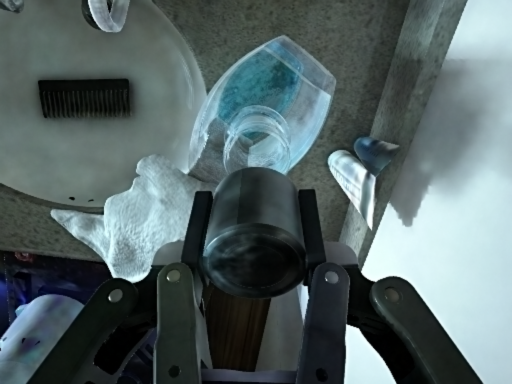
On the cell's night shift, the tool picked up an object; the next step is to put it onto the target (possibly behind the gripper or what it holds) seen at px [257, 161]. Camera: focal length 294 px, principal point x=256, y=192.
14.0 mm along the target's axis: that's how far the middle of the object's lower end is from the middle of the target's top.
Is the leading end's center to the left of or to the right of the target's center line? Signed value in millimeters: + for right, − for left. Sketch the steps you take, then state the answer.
Leading end at x=256, y=203, target at x=257, y=161
Gap along the axis ≈ 14.0 mm
Pushed straight on, it lands at x=256, y=191
Its miss has a component of 0.1 px left
Scale that way ≈ 1.89 px/mm
Offset = 0.1 / 1.89 = 0.1 mm
So: -0.1
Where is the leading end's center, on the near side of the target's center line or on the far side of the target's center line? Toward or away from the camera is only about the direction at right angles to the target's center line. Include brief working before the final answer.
Leading end at x=256, y=203, target at x=257, y=161
Gap along the axis ≈ 14.0 mm
Pushed straight on, it lands at x=256, y=191
Its miss has a component of 29.9 px to the far side
Scale that way ≈ 1.74 px/mm
Offset = 29.9 / 1.74 = 17.2 mm
So: far side
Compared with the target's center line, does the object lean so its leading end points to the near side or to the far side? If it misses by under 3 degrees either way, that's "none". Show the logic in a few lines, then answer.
Leading end at x=256, y=203
30 mm back along its center line: x=255, y=246
If it were straight, that would be at x=256, y=237
The difference has a component of 8.6 px to the far side
At about 2.01 px/mm, that's 8.6 / 2.01 = 4.3 mm
Its rear end leans asin(4.3 / 30) = 8° that way, so its leading end points to the near side
So: near side
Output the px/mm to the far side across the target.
1.8
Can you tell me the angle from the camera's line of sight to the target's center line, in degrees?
20 degrees
